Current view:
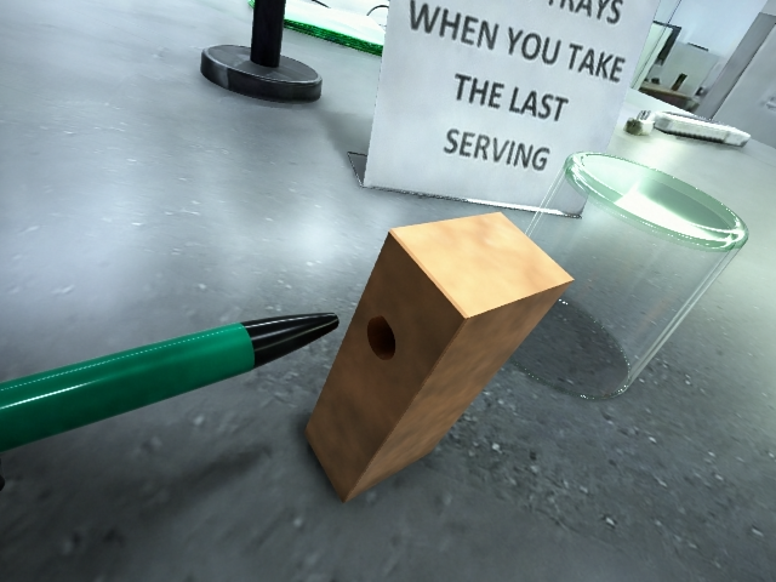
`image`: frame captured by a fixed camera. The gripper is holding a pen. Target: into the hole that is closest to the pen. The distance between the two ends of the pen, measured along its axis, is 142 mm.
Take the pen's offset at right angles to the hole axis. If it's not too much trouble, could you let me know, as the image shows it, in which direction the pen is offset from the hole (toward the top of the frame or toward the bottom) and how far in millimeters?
Toward the top of the frame, 7 mm

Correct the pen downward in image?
Yes

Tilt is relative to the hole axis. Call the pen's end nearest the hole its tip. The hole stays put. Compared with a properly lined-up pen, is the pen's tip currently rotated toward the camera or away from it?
The tip is rotated 2.5° away from the camera.

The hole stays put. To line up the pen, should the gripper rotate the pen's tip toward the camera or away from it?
Rotate the tip 2.5° toward the camera.

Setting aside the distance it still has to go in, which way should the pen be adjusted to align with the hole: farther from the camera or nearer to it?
Nearer

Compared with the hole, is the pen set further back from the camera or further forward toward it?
Further back

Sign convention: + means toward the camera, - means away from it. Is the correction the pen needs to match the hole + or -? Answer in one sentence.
The correction is +.
